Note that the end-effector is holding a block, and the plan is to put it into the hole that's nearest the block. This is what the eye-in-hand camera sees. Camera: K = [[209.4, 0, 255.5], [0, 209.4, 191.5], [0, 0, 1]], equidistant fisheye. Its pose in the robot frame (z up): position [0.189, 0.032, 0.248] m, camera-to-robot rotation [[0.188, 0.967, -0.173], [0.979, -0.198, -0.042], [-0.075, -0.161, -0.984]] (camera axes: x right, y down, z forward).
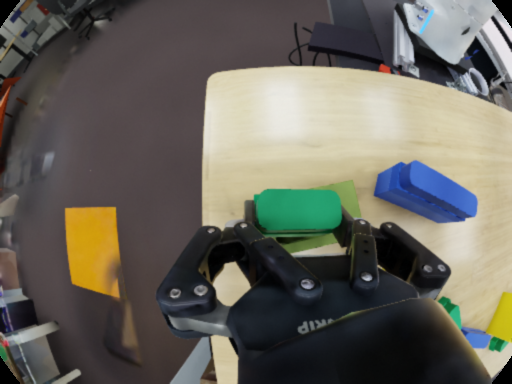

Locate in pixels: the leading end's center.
(285,220)
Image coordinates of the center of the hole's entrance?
(306,222)
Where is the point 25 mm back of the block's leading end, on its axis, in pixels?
(291,216)
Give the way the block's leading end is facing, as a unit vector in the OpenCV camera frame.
[-0.05, 0.26, 0.96]
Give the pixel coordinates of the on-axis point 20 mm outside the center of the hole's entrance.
(310,222)
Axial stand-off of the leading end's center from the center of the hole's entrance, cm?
Unclear from nearly end-on: probably 0.00 to 2.00 cm. A look from the side would help.
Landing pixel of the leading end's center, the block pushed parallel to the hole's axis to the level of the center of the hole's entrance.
(285,220)
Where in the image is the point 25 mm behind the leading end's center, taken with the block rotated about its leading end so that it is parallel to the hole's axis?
(287,219)
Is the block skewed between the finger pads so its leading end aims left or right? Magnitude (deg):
Left, 2°
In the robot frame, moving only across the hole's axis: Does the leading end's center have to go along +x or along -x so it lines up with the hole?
+x
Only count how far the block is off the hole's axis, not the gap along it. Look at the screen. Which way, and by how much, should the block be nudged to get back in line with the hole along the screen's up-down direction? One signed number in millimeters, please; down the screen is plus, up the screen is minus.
+2.1 mm
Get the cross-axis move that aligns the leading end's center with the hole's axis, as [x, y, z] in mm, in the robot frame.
[6.1, 20.4, 0.0]
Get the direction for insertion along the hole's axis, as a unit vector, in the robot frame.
[0.00, 0.00, -1.00]
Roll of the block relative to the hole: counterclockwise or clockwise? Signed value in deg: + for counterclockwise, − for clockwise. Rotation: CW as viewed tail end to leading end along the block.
-11
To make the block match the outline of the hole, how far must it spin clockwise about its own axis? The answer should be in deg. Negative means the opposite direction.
-11
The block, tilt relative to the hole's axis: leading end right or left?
Left
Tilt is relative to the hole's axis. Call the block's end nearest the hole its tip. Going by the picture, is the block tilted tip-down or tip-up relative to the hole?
tip-down
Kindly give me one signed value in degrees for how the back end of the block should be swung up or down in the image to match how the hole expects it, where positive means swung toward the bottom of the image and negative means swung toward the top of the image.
+6°
